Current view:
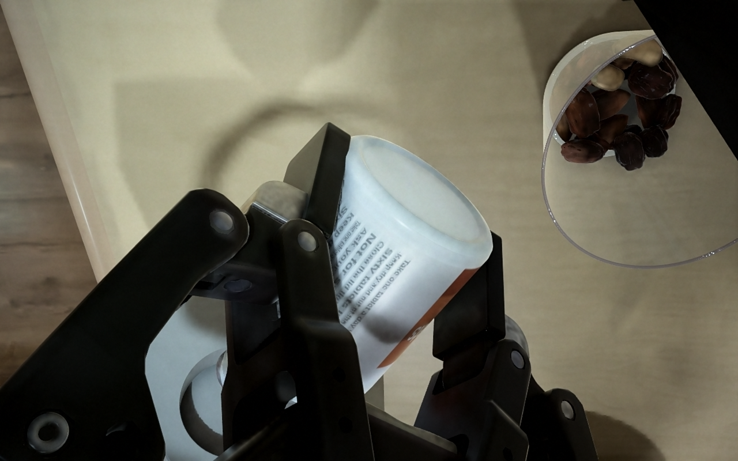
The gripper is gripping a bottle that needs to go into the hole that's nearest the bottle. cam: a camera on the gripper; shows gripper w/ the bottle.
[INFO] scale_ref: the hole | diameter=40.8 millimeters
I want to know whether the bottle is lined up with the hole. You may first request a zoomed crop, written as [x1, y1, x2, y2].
[100, 1, 560, 461]
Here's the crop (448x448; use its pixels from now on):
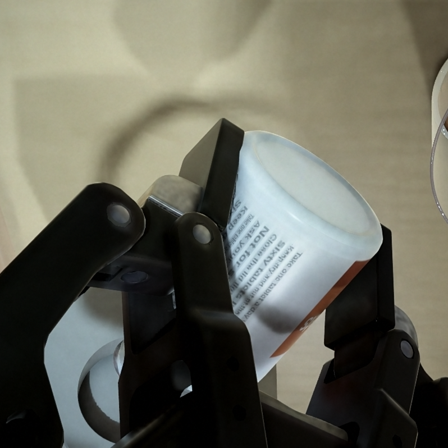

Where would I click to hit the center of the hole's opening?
(135, 388)

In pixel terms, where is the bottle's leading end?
(164, 375)

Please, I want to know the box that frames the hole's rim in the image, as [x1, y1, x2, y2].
[77, 335, 190, 445]

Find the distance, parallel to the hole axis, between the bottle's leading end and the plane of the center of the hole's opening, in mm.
20.7 mm

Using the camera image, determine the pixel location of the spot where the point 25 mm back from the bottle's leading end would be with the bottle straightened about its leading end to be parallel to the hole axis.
(174, 347)

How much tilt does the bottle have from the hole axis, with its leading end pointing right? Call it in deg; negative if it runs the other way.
-15

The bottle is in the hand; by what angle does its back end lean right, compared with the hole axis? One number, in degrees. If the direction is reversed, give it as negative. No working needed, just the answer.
15

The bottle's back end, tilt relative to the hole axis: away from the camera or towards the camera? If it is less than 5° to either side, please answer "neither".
away

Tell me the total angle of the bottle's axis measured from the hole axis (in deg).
30
